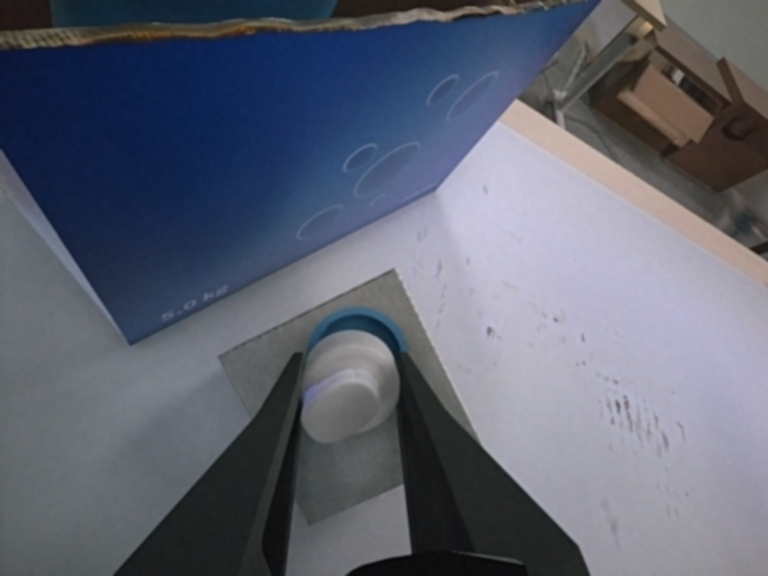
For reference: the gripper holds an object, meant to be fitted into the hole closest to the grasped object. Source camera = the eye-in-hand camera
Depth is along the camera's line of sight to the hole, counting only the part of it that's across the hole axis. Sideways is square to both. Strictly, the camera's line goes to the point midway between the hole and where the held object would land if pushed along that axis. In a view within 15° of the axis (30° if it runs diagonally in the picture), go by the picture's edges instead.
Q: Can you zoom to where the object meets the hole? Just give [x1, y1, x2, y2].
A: [250, 250, 450, 450]
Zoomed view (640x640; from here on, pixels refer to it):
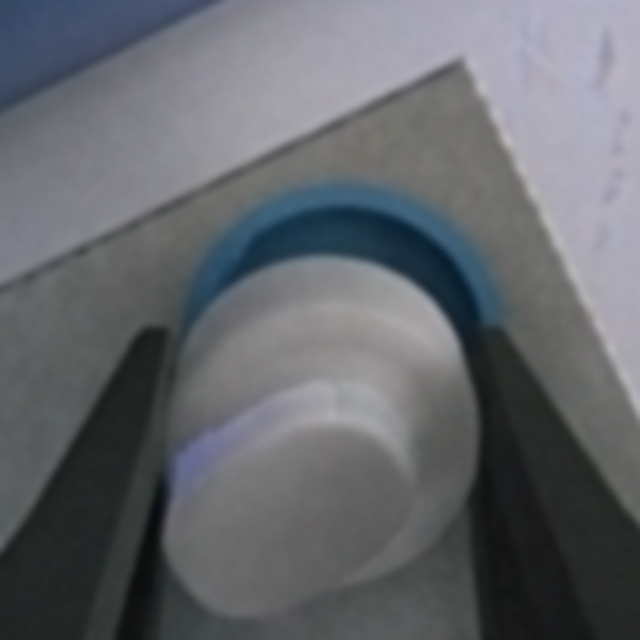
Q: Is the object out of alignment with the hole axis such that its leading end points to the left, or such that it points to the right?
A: left
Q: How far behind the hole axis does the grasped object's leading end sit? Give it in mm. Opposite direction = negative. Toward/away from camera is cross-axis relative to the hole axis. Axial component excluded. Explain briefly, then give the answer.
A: Leading end at [321, 392], hole at [343, 345]
Gap along the axis ≈ 12.9 mm
Pushed straight in, it lands at [334, 359]
Its miss has a component of 16.2 px away from the viewer
Scale that way ≈ 7.68 px/mm
Offset = 16.2 / 7.68 = 2.1 mm
=> 2.1
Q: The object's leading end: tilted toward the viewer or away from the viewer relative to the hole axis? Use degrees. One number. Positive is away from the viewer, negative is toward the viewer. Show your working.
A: Leading end at [321, 392]
20 mm back along its center line: [325, 483]
If it were straight, that would be at [296, 456]
The difference has a component of 15.9 px away from the viewer
At about 9.67 px/mm, that's 15.9 / 9.67 = 1.6 mm
Its tail end leans asin(1.6 / 20) = 5° that way, so its leading end points toward the viewer
=> -5
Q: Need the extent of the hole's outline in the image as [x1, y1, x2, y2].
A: [203, 206, 484, 481]
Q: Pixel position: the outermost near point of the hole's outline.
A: [394, 215]
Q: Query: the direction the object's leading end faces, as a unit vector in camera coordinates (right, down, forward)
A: [-0.10, -0.24, 0.97]
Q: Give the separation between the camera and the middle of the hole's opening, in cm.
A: 15.4 cm
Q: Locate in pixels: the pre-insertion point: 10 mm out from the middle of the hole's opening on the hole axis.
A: [334, 369]
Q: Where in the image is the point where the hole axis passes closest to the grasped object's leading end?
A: [331, 376]
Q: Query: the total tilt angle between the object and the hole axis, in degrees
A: 12 degrees
